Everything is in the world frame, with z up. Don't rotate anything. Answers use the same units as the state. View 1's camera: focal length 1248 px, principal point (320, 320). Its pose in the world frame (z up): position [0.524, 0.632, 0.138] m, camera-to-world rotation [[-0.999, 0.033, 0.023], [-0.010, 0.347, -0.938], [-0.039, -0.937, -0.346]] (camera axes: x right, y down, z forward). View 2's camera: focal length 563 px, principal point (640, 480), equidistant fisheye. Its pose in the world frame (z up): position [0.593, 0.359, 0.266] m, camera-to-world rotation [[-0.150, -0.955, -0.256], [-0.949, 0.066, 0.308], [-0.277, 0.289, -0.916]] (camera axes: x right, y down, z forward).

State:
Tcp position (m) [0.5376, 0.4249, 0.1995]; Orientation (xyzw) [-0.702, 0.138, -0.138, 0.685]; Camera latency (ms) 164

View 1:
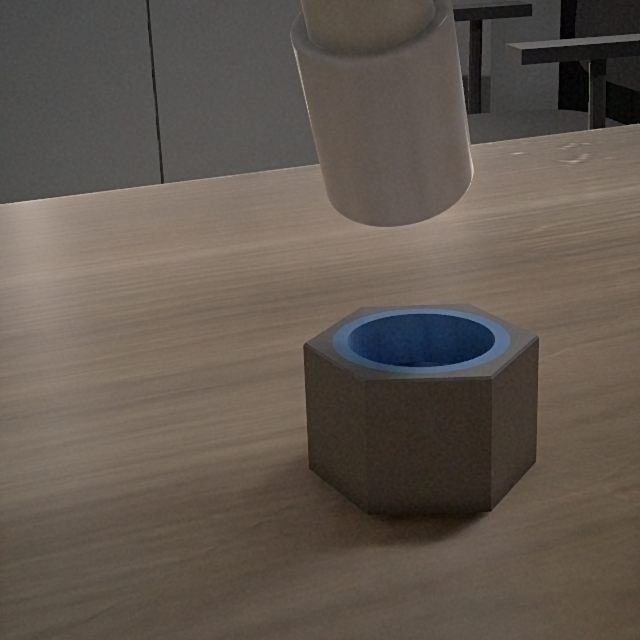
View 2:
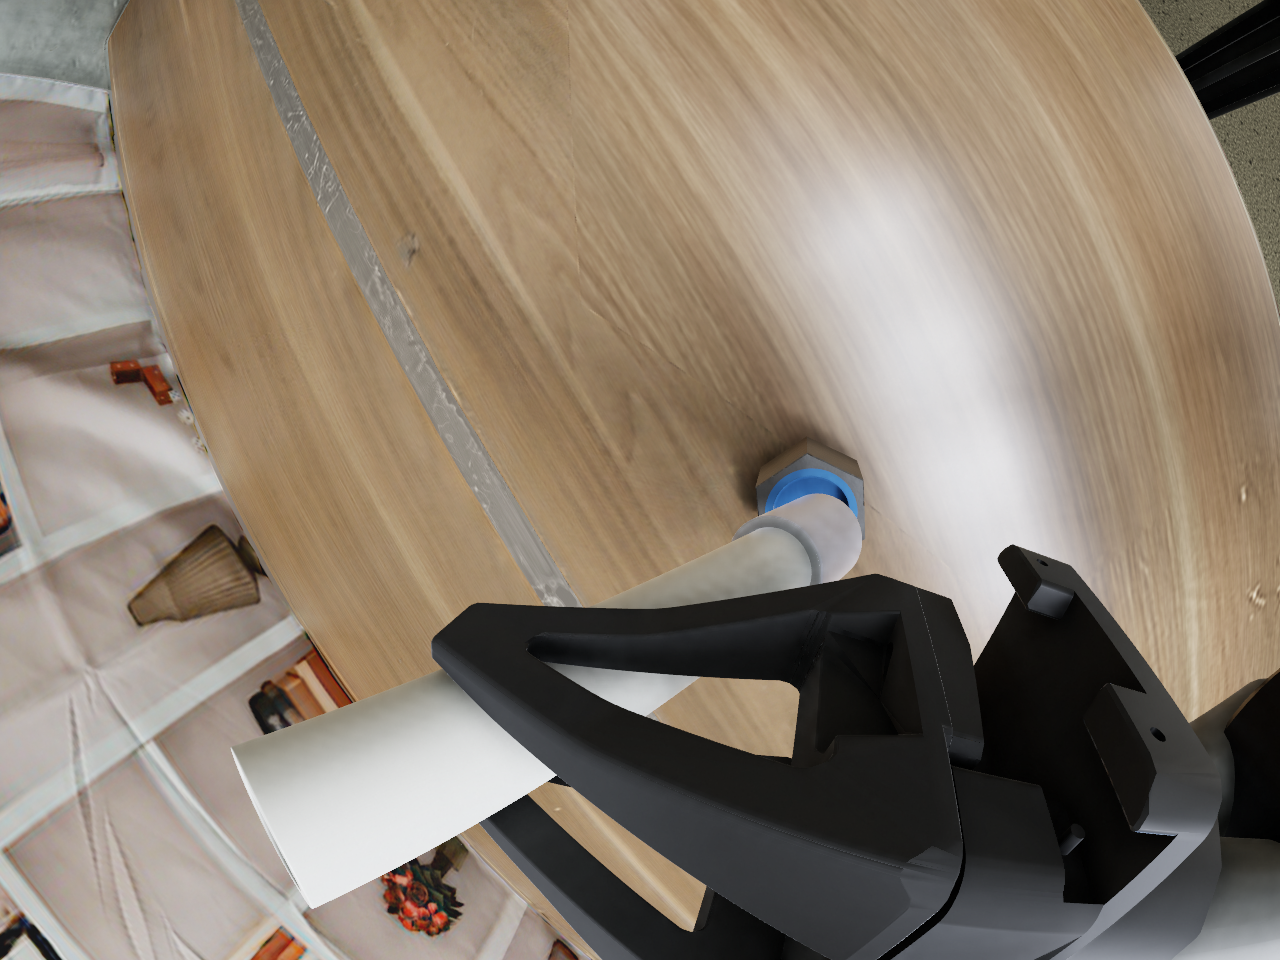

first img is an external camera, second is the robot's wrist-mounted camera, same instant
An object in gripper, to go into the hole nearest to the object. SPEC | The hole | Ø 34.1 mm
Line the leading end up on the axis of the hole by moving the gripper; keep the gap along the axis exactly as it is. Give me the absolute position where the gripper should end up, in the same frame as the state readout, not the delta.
[0.5336, 0.4287, 0.1995]

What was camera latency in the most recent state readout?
164 ms

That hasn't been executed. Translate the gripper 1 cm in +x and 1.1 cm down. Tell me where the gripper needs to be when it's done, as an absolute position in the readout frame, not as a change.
[0.5476, 0.4249, 0.1885]
